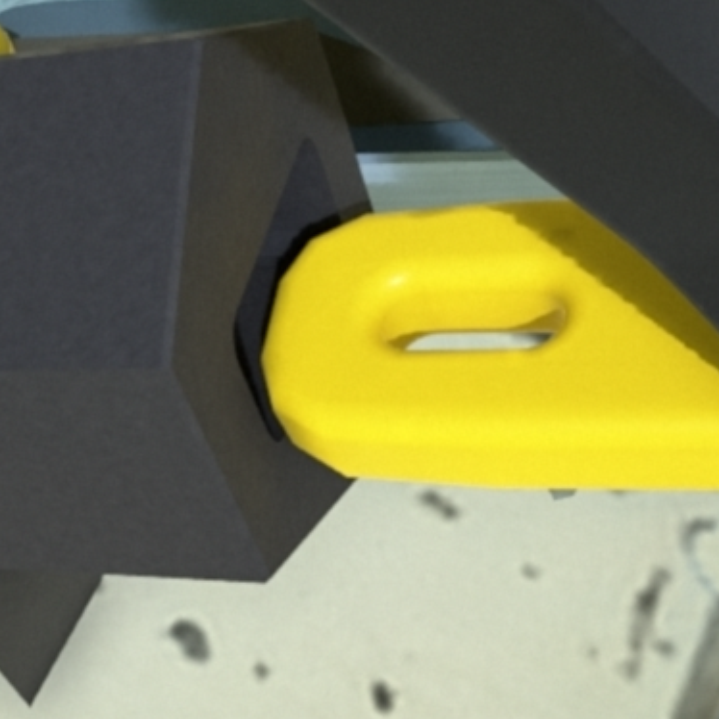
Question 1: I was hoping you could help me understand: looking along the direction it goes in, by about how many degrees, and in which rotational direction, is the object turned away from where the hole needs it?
11° counterclockwise
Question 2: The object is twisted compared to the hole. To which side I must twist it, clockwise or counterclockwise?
Clockwise
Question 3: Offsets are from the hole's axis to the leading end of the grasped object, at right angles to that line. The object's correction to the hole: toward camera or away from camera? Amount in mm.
Away from camera, 4.6 mm.
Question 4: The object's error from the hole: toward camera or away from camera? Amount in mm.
Toward camera, 4.6 mm.
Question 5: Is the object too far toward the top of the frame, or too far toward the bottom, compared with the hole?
Too far toward the bottom
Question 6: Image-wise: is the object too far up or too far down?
Too far down
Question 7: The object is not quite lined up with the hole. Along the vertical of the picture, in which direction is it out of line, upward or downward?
Downward
